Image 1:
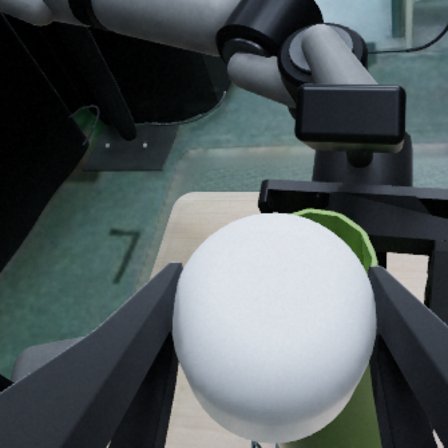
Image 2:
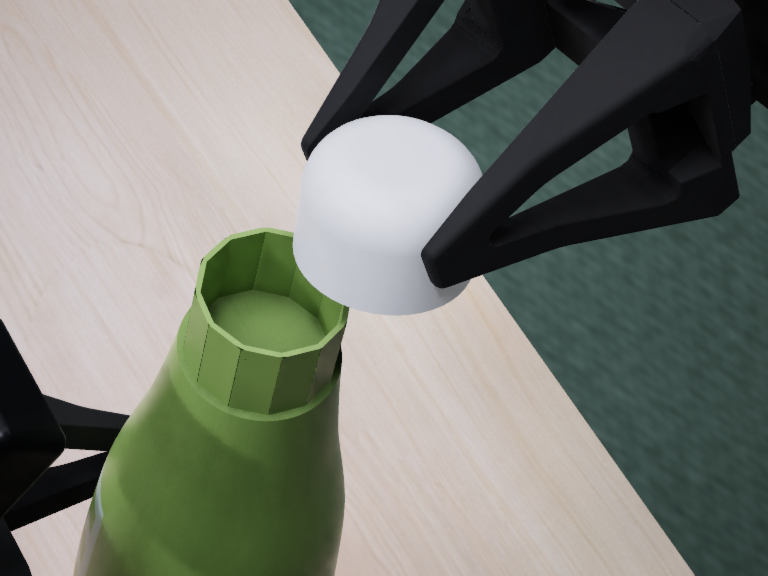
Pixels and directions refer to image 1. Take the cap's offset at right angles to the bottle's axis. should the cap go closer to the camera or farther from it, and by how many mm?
farther from the camera, 21 mm
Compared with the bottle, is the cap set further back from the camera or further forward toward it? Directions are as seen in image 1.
Further forward
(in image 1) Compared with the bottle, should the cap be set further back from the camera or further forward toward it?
Further back
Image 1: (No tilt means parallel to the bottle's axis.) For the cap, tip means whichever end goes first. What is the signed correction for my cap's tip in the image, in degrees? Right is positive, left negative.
10°
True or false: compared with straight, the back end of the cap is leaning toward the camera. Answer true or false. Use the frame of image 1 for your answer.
true
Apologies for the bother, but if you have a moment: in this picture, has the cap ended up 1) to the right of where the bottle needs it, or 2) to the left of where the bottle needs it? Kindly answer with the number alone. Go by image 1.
2
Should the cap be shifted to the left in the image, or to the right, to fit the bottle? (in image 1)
It should be shifted to the right.
